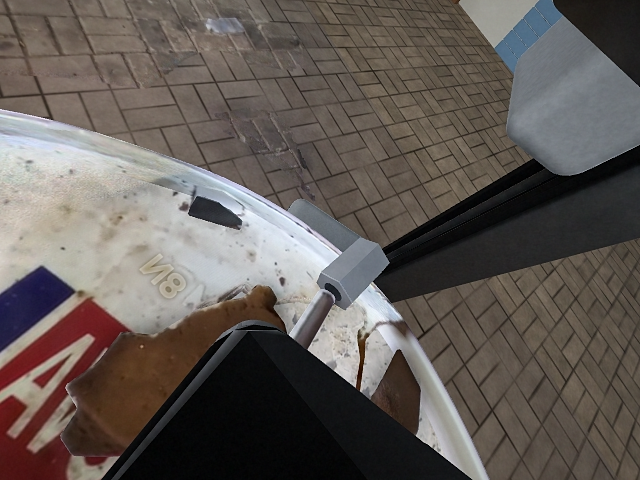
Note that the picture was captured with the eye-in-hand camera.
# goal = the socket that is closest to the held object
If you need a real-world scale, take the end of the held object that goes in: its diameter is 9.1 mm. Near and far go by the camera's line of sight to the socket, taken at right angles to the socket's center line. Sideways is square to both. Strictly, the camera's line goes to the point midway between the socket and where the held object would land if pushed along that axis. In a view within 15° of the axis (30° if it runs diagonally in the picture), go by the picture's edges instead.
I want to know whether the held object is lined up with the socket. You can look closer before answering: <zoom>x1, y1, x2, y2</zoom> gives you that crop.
<zoom>250, 250, 350, 350</zoom>
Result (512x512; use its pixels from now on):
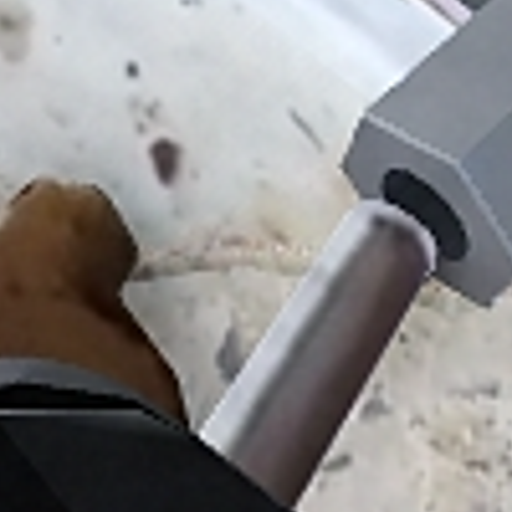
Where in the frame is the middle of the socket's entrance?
(424, 215)
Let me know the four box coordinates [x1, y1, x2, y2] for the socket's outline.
[381, 168, 468, 261]
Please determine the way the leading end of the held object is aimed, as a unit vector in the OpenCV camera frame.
[0.51, -0.69, 0.52]
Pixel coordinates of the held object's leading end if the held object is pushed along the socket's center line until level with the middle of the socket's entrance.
(408, 217)
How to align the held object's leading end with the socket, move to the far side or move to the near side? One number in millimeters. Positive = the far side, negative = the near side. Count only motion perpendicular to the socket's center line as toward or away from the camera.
-2.7
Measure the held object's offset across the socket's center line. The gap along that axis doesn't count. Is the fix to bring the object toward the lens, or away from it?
Toward the lens, 2.7 mm.
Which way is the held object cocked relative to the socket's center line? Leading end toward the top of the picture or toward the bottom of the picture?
up
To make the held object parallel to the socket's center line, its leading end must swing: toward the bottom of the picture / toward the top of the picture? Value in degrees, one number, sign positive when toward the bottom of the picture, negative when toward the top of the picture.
13.2
